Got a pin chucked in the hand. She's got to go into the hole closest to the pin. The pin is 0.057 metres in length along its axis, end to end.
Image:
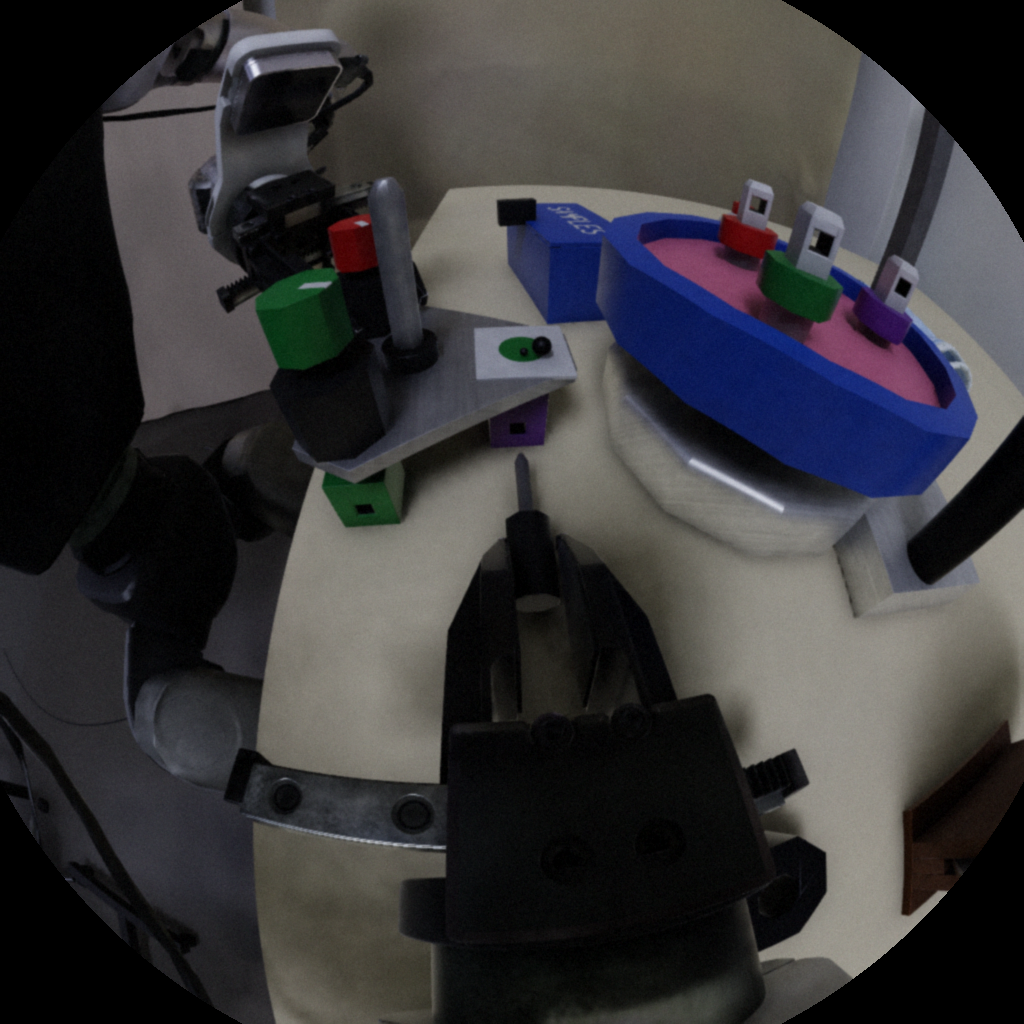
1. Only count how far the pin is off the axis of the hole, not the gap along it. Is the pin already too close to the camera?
Yes
